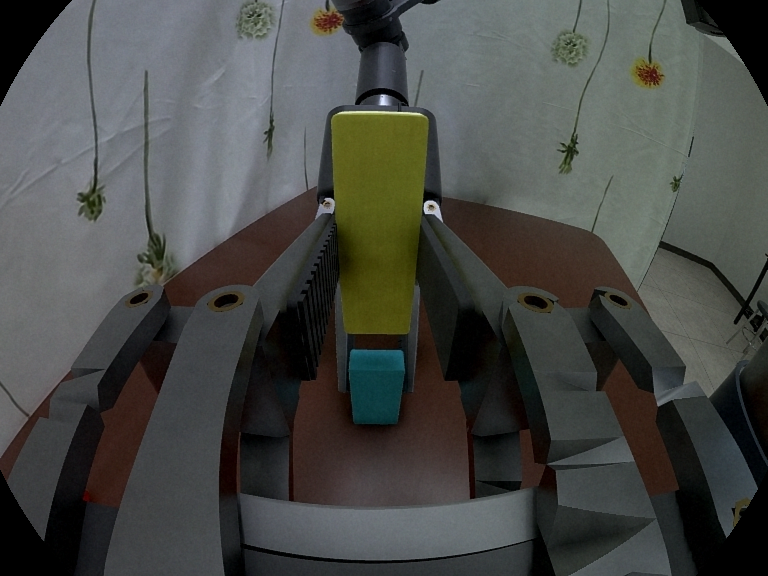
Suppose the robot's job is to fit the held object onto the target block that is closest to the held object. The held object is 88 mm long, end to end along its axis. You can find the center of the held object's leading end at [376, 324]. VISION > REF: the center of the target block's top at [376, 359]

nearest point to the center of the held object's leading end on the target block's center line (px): [377, 323]
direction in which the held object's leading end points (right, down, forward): [-0.02, 0.79, 0.61]

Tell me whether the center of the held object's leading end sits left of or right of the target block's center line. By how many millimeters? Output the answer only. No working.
0.3 mm left

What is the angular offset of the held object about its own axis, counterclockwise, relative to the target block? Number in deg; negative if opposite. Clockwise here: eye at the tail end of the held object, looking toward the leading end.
-1

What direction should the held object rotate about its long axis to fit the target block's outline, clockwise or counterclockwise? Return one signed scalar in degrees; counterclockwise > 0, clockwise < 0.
1
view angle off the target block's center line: 40°

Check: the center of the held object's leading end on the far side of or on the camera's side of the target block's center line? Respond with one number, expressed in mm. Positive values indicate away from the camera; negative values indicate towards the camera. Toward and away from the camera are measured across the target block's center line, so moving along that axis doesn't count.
-0.7
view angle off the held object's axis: 46°
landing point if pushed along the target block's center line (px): [376, 360]
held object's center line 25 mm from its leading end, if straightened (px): [377, 278]
